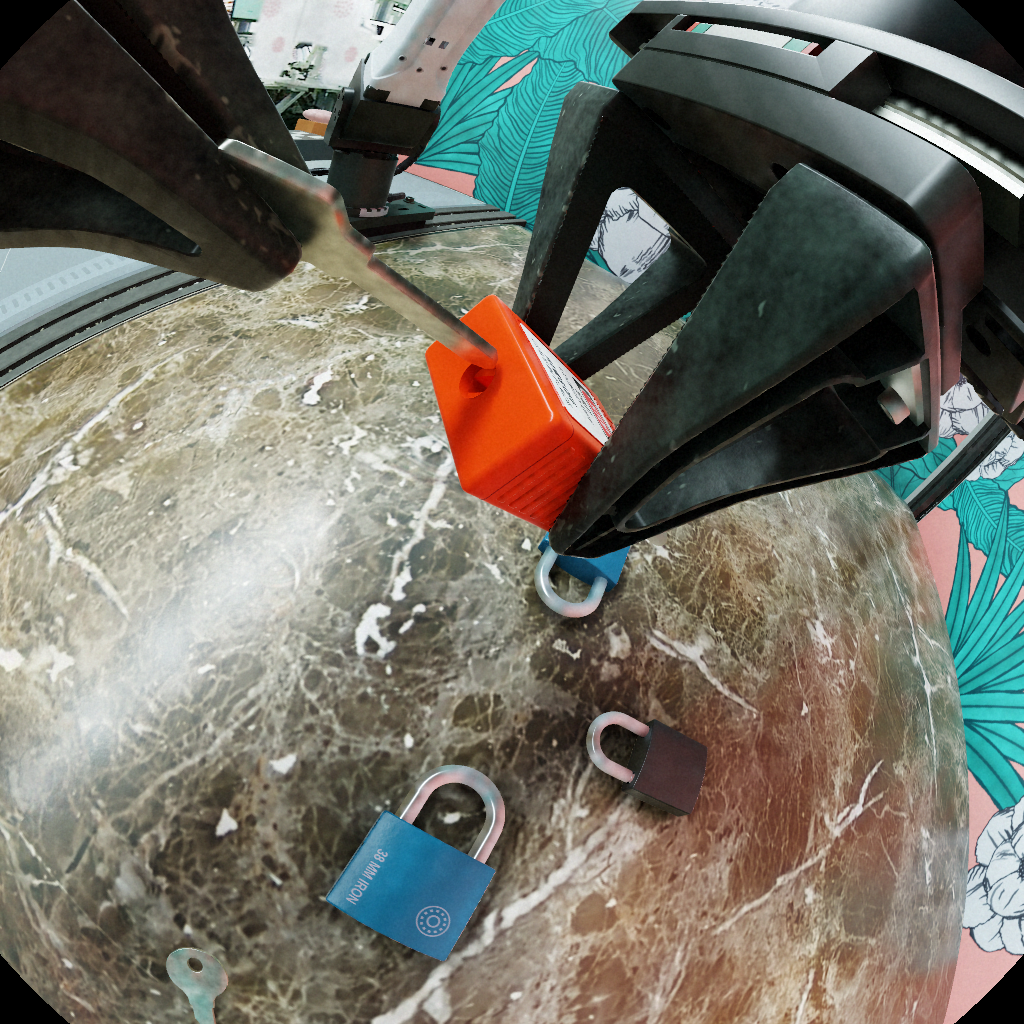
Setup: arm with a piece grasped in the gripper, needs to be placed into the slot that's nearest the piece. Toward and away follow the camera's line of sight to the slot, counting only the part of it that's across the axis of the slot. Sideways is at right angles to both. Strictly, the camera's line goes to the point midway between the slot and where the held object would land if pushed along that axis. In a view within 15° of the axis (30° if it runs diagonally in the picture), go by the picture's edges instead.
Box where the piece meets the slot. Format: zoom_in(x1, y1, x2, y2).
zoom_in(380, 220, 620, 460)
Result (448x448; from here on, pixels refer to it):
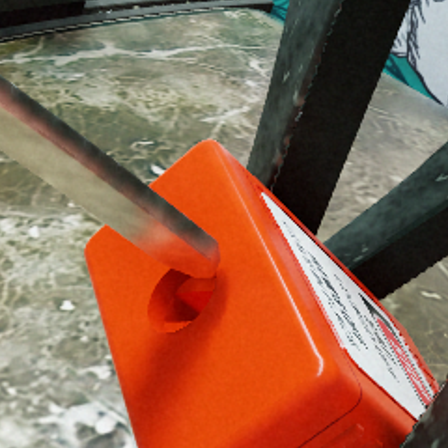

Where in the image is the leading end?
[208, 268]

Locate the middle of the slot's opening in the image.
[180, 294]

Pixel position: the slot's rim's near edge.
[202, 311]

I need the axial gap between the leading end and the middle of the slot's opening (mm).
1.0

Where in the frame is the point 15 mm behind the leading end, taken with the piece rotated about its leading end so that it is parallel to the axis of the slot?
[95, 180]

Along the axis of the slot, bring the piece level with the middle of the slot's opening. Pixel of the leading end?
[215, 273]

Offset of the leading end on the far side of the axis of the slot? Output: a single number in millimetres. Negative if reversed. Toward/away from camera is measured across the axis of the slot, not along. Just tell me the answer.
-2.2

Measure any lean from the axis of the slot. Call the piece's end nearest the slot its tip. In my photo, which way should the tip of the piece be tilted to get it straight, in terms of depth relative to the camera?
Away from the camera

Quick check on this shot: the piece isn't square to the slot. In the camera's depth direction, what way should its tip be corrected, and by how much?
Away from the camera, 4°

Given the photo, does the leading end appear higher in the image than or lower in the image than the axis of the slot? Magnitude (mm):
3.5 mm higher

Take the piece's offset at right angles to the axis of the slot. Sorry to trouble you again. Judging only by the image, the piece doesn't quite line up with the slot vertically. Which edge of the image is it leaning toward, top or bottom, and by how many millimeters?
Top, 3.5 mm

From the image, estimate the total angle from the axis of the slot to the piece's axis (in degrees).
4
